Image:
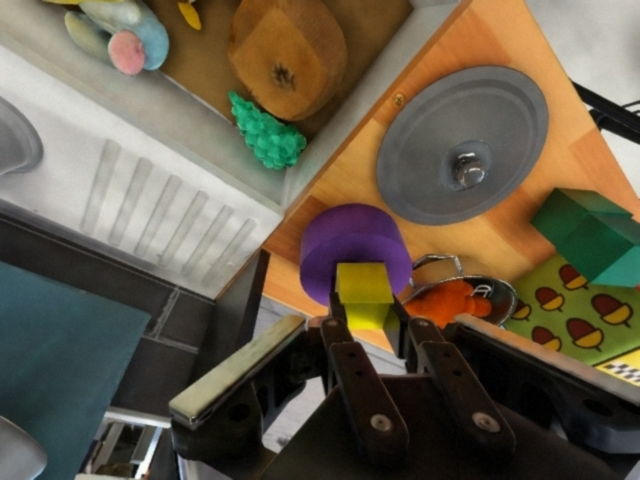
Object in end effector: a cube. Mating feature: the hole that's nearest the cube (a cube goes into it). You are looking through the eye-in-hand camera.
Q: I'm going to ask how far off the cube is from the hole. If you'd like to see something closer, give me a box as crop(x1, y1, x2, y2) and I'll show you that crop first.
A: crop(300, 220, 430, 350)
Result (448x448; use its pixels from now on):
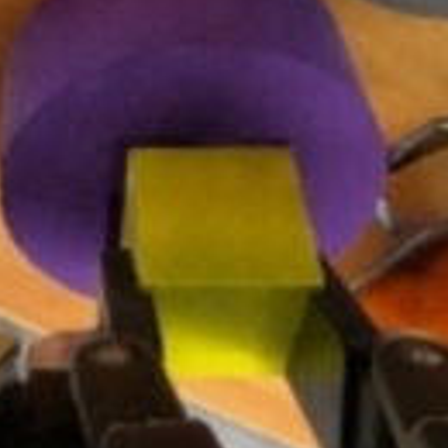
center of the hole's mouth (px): (191, 198)
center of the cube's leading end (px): (200, 198)
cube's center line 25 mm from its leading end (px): (219, 316)
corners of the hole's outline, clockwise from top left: (113, 136), (289, 137), (260, 253), (104, 252)
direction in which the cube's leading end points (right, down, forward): [-0.02, -0.70, 0.71]
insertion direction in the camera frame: [-0.01, -0.64, 0.77]
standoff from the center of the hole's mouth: 6.0 mm
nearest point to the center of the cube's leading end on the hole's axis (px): (195, 221)
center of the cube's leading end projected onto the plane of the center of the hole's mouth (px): (197, 175)
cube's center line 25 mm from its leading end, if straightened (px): (219, 309)
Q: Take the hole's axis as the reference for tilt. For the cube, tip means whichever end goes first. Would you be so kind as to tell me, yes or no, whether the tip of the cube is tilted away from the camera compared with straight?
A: No
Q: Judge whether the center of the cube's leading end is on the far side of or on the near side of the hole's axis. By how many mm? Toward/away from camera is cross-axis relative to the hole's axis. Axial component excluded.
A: near side, 6.3 mm
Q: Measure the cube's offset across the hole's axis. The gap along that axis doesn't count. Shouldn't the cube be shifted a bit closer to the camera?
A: No
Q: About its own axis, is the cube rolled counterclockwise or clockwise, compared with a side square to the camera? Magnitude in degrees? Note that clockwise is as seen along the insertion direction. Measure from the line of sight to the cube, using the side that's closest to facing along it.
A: clockwise, 12.0°
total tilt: 4.9°
